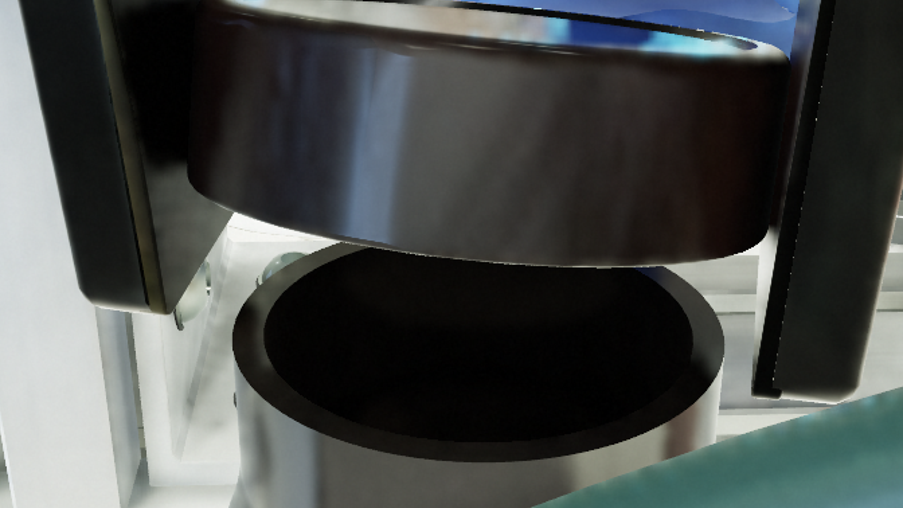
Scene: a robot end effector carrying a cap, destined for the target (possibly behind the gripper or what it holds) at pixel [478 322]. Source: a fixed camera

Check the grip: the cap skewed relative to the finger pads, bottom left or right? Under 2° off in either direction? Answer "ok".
ok
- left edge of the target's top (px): [232, 320]
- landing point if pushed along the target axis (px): [477, 322]
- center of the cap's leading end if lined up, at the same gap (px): [479, 197]
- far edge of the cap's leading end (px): [473, 152]
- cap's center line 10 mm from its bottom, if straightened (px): [478, 75]
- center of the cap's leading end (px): [477, 197]
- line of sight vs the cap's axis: 79°
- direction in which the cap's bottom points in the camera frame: [-0.10, 0.97, 0.23]

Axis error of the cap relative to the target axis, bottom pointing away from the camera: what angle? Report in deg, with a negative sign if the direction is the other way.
-13

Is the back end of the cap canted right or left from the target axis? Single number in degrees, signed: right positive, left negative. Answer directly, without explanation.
+5

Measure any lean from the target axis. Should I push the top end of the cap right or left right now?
Left
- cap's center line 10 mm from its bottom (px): [490, 70]
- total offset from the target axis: 0.1 mm
